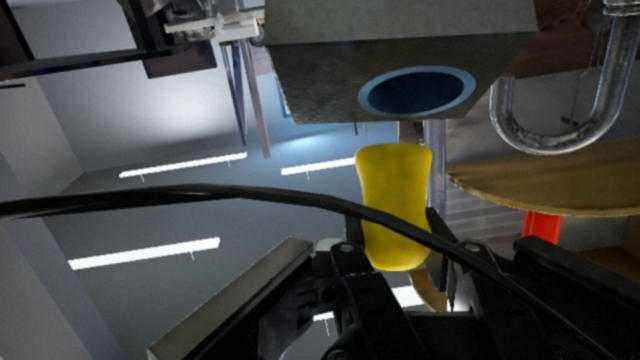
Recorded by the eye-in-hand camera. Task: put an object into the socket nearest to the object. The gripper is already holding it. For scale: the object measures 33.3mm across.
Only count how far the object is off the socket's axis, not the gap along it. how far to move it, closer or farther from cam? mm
closer, 29.1 mm
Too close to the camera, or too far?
Too far.
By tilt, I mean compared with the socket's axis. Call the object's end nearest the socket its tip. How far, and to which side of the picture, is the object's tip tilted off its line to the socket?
2° to the right
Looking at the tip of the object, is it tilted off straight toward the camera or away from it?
Toward
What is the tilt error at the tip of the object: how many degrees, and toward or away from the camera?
5° toward the camera
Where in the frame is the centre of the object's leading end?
(391, 150)
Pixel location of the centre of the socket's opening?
(413, 95)
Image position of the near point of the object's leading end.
(389, 142)
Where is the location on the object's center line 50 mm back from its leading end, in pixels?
(394, 265)
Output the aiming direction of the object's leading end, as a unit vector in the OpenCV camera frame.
[0.00, -0.99, 0.12]
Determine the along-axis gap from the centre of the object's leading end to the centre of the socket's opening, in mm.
11.4 mm
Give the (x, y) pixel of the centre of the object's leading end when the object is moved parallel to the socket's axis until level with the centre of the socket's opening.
(390, 126)
